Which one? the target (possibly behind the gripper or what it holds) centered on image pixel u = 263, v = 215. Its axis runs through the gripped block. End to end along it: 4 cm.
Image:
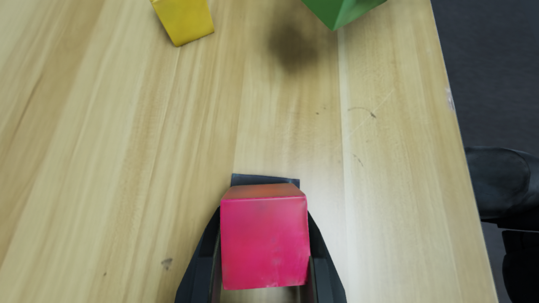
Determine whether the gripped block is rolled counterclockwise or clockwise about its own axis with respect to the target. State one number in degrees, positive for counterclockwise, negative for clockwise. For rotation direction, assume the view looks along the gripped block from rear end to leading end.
6
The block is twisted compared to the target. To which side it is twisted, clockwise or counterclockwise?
Counterclockwise
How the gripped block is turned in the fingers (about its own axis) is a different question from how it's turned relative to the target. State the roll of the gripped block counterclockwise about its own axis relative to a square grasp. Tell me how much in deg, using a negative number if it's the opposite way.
6
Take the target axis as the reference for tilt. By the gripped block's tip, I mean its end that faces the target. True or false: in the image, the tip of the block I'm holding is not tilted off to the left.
False
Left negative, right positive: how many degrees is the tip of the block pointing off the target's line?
-2°
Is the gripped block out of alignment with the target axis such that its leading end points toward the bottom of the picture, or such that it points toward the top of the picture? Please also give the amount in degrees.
Up, 14 degrees
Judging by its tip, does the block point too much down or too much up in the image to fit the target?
up
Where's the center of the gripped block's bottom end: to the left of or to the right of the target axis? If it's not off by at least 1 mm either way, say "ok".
ok
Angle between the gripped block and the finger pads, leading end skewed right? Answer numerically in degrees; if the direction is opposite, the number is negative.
-1
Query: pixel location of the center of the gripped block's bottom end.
[263, 215]
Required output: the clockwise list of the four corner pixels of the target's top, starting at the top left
[231, 173], [300, 177], [299, 262], [221, 257]
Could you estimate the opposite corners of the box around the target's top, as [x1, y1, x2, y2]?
[221, 173, 300, 262]
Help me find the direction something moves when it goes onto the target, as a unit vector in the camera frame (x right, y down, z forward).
[-0.02, 0.28, 0.96]
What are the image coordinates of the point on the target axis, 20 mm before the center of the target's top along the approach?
[262, 216]
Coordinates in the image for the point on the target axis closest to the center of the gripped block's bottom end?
[263, 215]
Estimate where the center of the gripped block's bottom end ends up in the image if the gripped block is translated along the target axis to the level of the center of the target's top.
[263, 214]
